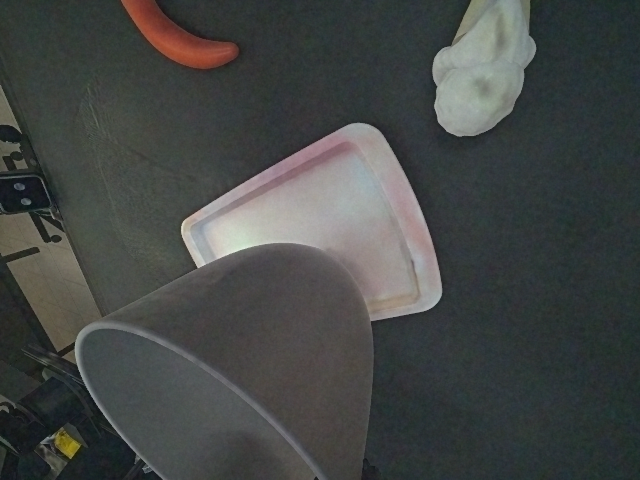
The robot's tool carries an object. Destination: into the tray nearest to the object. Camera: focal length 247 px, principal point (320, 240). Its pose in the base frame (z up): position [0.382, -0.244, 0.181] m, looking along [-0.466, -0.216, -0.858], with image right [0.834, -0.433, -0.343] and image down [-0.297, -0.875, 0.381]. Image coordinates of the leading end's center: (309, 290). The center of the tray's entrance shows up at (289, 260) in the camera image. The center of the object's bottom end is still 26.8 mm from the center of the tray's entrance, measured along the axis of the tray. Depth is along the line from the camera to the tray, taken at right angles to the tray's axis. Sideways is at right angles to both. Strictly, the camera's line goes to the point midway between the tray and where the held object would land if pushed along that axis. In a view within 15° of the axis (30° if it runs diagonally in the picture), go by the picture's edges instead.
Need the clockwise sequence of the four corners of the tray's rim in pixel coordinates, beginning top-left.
(184, 229), (360, 131), (430, 302), (249, 333)
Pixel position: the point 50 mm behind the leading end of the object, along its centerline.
(275, 338)
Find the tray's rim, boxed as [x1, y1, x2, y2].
[184, 131, 430, 333]
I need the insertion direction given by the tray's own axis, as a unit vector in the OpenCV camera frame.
[0.34, -0.38, 0.86]
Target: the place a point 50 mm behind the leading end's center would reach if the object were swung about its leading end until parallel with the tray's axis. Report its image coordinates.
(277, 338)
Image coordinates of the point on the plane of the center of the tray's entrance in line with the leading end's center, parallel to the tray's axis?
(321, 273)
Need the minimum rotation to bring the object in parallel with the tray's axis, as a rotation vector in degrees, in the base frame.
[0, 2, 0]
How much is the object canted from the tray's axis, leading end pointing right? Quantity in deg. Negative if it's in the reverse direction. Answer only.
1
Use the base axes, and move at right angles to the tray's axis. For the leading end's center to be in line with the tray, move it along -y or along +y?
+y
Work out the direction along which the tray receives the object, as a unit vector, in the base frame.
[0.00, 0.00, -1.00]
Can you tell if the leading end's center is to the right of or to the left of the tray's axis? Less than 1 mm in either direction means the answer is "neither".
Right
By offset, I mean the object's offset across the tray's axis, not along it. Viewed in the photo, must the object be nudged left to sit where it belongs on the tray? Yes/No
Yes
